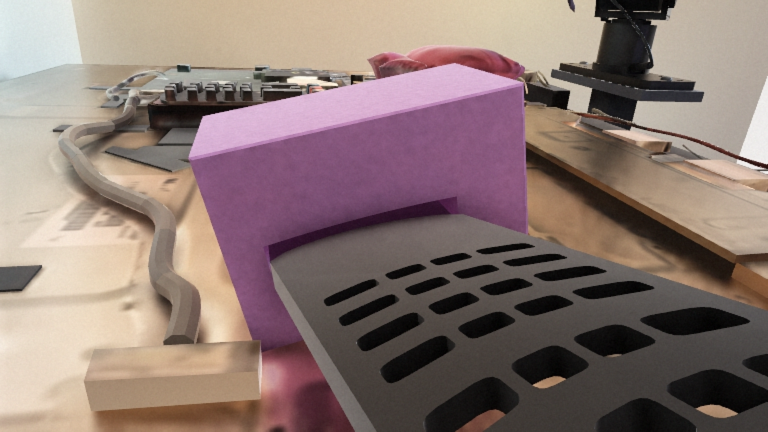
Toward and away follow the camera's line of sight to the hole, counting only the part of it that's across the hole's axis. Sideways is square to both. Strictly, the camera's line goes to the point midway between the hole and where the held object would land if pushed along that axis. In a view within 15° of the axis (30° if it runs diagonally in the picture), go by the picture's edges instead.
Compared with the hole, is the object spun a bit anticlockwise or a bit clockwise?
clockwise

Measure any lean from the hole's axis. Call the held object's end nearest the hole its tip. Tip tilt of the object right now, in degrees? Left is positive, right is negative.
+12°

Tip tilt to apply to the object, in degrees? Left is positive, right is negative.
-12°

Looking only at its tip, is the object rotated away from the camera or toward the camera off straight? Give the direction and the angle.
Away from the camera, 8°

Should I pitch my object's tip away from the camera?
No.

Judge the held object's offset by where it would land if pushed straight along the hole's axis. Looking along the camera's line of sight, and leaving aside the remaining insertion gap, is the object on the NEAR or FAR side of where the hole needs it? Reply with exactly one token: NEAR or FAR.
FAR

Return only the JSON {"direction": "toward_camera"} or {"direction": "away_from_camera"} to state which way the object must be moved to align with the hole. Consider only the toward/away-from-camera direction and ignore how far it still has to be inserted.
{"direction": "toward_camera"}

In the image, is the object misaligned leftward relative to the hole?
Yes

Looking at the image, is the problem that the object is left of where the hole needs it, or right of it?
It's left of it.
